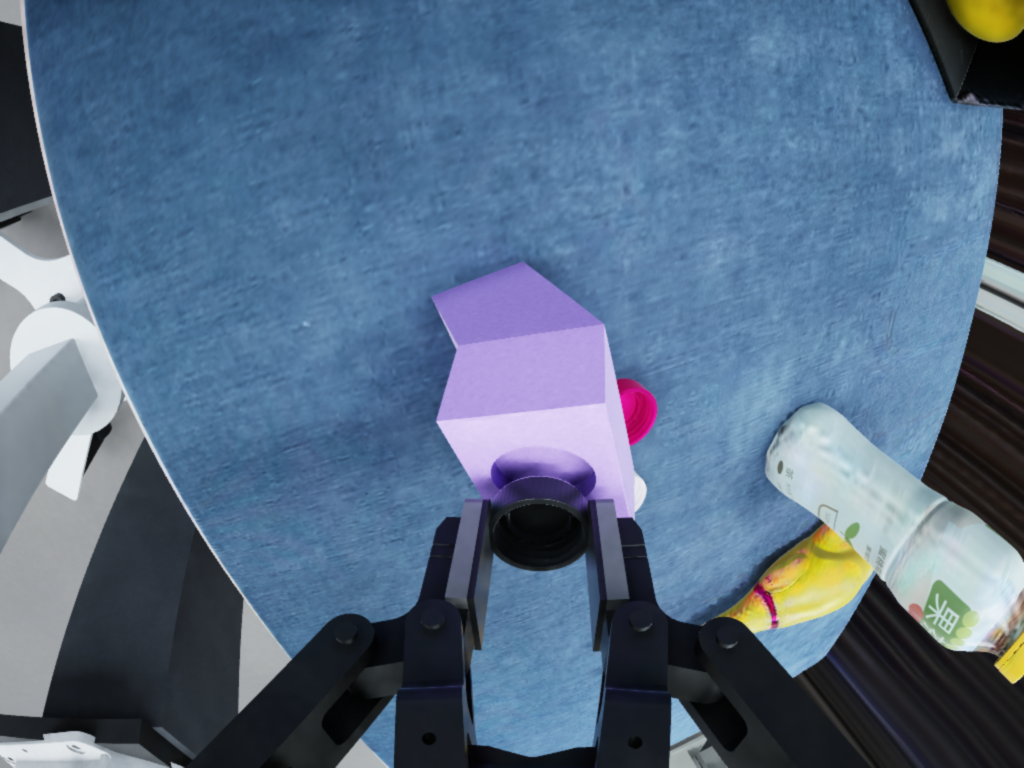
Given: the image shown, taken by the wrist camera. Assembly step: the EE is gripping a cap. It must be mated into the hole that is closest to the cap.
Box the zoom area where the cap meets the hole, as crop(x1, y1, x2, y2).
crop(440, 390, 650, 600)
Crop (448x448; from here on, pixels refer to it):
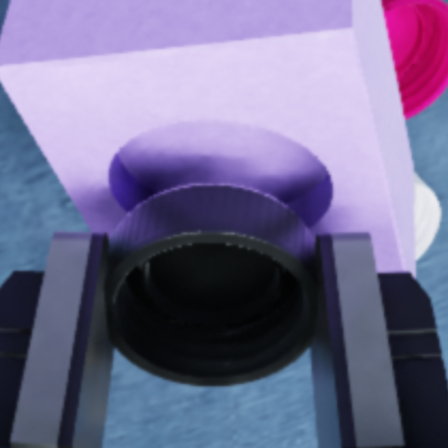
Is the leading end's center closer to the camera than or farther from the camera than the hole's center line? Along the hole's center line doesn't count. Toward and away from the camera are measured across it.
farther
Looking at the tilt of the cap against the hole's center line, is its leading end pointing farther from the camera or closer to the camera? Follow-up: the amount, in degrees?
farther, 17°
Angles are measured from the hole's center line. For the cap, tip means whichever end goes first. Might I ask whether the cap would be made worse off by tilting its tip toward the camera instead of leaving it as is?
No
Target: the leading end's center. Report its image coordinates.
(212, 261)
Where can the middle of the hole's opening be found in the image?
(220, 189)
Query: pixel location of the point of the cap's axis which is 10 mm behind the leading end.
(211, 313)
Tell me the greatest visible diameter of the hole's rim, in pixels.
225 px
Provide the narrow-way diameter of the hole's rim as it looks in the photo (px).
126 px
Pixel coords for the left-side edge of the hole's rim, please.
(108, 177)
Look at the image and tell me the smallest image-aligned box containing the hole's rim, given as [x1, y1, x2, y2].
[108, 120, 333, 247]
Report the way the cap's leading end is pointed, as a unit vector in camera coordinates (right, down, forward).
[0.06, -0.48, 0.87]
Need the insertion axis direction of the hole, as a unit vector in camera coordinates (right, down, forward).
[0.12, -0.71, 0.69]
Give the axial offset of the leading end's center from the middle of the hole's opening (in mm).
5.5 mm
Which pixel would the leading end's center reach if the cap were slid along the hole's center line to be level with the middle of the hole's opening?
(216, 227)
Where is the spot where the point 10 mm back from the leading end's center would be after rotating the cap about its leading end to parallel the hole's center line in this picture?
(205, 325)
